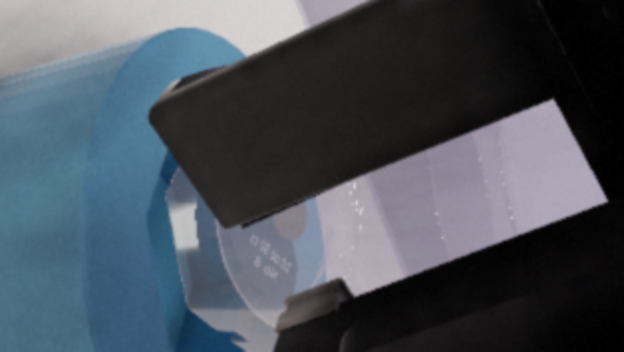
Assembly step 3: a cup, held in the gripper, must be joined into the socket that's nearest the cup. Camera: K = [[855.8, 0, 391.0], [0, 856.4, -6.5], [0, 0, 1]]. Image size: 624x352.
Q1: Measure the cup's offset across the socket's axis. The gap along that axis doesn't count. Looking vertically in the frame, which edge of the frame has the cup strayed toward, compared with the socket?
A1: The top edge
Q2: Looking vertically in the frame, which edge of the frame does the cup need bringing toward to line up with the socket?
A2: The bottom edge
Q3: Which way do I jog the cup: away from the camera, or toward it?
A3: away
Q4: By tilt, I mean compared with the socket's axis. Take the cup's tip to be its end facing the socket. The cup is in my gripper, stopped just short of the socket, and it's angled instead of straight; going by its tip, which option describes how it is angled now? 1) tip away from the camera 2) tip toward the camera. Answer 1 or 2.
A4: 1
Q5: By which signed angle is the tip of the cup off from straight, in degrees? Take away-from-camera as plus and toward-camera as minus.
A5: +15°
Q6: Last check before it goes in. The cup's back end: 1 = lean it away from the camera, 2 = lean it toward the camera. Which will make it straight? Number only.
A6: 1
